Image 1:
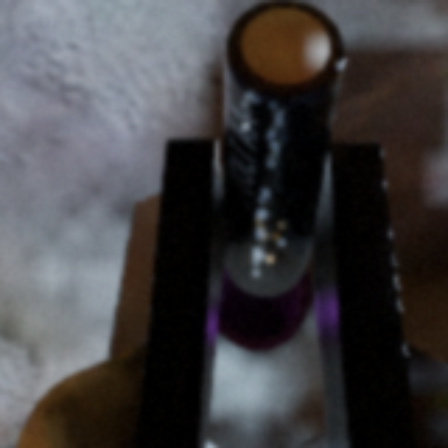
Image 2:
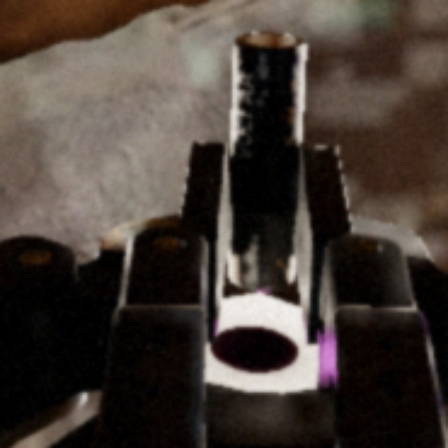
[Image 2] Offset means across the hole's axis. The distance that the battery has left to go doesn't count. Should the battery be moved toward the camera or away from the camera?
away from the camera
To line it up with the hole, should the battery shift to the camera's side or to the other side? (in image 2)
the other side
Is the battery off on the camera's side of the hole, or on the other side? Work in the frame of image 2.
the camera's side
